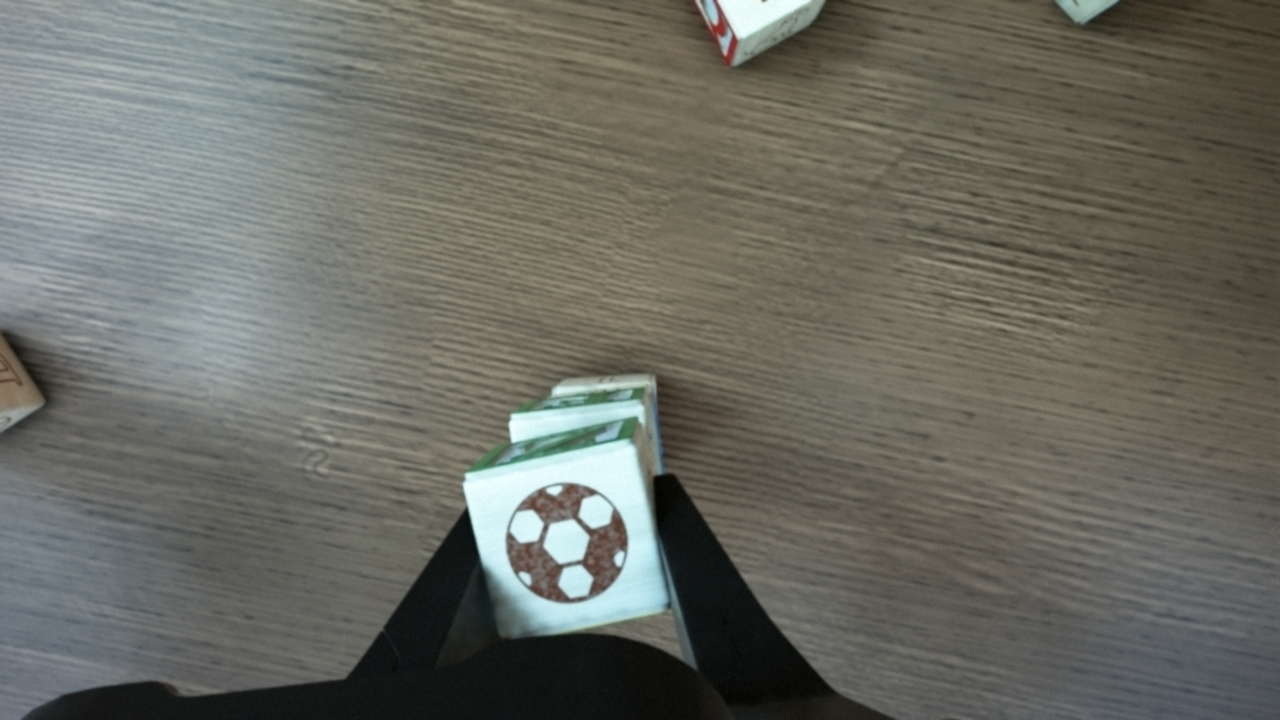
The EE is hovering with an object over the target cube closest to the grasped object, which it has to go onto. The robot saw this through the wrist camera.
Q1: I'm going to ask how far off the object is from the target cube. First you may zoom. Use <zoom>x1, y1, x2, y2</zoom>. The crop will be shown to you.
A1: <zoom>470, 320, 820, 670</zoom>
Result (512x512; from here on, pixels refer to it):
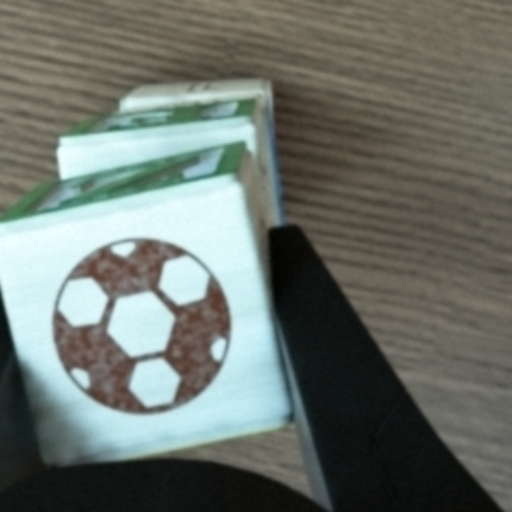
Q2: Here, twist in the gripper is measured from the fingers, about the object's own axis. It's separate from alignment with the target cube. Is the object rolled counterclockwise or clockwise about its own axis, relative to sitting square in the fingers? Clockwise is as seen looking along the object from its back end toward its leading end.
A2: Counterclockwise
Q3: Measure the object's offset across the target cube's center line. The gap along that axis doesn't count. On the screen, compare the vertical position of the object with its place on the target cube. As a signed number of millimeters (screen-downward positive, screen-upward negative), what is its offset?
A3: +2.8 mm
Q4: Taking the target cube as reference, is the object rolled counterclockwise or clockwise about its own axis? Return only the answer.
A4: Counterclockwise
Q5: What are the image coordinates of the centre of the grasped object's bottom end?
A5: [167, 266]
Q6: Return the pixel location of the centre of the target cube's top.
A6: [167, 226]
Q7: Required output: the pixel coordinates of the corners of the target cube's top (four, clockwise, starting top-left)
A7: [53, 137], [255, 113], [280, 314], [80, 337]
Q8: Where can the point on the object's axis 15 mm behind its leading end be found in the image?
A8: [155, 294]
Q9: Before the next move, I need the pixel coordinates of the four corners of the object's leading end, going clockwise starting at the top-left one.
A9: [37, 184], [249, 138], [297, 349], [86, 393]
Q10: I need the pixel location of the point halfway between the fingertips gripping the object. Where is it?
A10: [145, 270]
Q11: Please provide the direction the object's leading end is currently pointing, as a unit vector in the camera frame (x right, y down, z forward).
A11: [0.04, -0.06, 1.00]
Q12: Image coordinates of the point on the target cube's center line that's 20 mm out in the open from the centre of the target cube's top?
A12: [155, 255]
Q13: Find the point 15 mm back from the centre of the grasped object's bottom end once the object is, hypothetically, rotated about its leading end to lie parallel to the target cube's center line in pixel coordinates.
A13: [157, 294]
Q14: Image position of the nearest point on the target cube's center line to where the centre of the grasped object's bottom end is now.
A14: [159, 246]
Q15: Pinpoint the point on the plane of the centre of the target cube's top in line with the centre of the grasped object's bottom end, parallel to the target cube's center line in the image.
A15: [174, 245]
